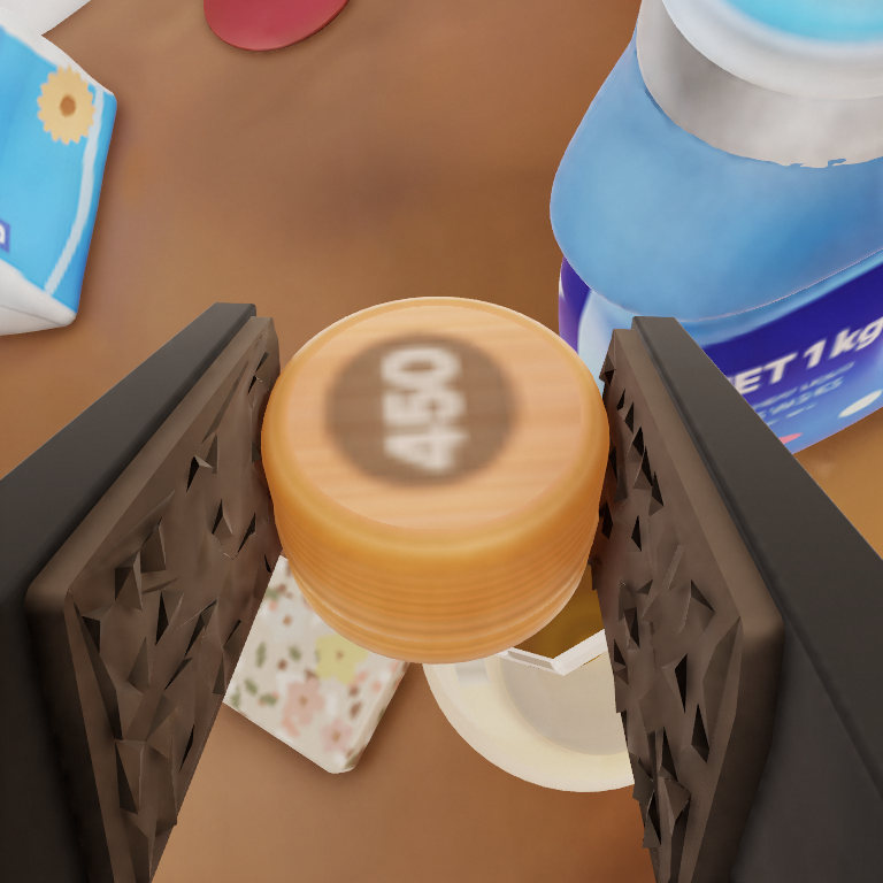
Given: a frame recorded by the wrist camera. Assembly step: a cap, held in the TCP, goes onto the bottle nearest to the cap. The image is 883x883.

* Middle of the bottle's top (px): (540, 575)
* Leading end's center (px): (438, 522)
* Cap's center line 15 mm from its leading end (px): (435, 432)
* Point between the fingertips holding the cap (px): (439, 434)
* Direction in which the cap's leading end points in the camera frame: [0.01, 0.62, 0.79]
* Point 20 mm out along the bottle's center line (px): (522, 548)
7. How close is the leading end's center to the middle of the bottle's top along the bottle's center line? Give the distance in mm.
Hard to tell from nearly end-on: roughly 28 to 41 mm. A look from the side would settle it.
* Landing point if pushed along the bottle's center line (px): (496, 579)
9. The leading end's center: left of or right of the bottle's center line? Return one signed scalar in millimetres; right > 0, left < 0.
-6.6
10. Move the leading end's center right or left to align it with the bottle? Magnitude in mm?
Right, 6.6 mm
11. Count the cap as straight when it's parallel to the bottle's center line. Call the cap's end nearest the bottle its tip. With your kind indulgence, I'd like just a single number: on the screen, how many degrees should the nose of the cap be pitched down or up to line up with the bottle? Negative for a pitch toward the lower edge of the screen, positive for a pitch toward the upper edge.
+19°
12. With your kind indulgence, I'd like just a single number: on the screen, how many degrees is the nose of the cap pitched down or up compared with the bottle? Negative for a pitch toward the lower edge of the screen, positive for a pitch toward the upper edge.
-19°
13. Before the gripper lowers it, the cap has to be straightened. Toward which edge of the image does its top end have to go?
Left
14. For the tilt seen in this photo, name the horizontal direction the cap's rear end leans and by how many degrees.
Right, 11°
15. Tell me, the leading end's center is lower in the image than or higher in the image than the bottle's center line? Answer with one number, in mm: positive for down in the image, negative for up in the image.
+0.3
